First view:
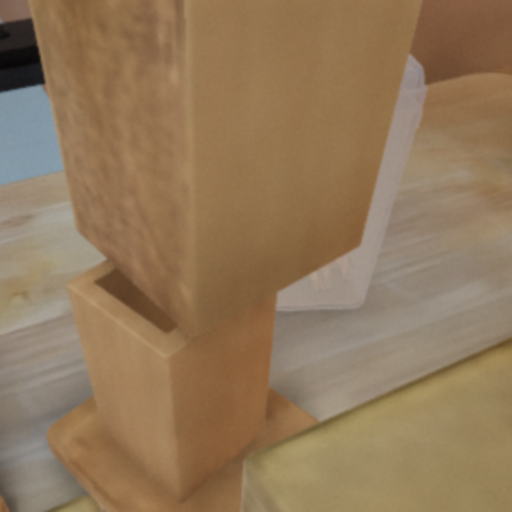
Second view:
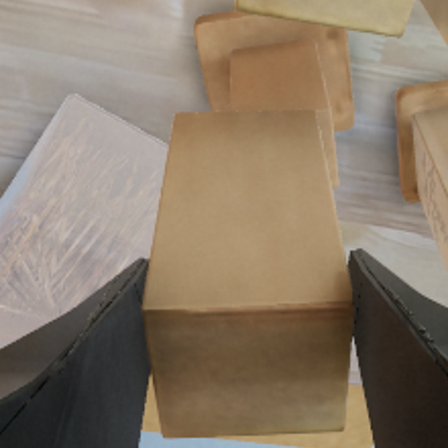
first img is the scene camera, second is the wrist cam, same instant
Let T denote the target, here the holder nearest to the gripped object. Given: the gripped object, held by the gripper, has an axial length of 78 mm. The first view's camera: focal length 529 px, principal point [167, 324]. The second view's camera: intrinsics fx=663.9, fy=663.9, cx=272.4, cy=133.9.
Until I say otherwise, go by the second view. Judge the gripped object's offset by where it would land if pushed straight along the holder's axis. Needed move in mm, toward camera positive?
1.5 mm
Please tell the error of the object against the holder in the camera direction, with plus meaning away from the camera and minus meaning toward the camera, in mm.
+1.5 mm
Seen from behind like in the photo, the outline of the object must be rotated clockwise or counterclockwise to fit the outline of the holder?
counterclockwise
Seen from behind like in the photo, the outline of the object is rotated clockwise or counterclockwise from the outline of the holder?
clockwise
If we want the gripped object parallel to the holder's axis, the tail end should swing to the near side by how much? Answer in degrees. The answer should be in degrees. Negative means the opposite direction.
-1
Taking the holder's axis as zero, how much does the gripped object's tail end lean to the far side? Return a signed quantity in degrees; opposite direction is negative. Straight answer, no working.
-1
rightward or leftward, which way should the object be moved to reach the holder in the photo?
rightward
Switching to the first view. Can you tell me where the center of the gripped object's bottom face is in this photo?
[212, 237]
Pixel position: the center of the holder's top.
[170, 278]
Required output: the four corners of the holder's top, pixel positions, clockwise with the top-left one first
[61, 282], [174, 218], [282, 274], [165, 359]
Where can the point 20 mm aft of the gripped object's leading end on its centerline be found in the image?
[212, 146]
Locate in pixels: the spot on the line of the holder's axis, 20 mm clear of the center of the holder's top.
[163, 188]
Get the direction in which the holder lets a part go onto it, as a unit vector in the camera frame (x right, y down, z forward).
[0.07, 0.73, 0.68]
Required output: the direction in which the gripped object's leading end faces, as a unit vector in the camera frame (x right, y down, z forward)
[0.06, 0.71, 0.70]
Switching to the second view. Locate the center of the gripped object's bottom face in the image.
[247, 169]
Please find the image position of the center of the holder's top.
[286, 157]
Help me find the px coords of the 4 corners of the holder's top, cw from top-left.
[228, 122], [331, 108], [340, 189], [244, 202]
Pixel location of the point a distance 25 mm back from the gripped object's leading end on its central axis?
[248, 220]
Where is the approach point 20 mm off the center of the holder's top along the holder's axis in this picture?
[290, 196]
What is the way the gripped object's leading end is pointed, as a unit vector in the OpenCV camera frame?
[-0.05, -0.52, 0.85]
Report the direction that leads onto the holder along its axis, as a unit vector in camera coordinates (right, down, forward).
[-0.04, -0.54, 0.84]
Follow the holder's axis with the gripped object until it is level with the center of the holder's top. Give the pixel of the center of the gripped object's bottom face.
[247, 163]
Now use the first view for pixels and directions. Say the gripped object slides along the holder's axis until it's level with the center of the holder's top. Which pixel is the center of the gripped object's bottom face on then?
[212, 250]
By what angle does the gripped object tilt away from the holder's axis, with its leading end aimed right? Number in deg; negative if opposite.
-1
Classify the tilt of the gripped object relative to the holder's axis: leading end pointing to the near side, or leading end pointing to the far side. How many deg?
1° to the far side
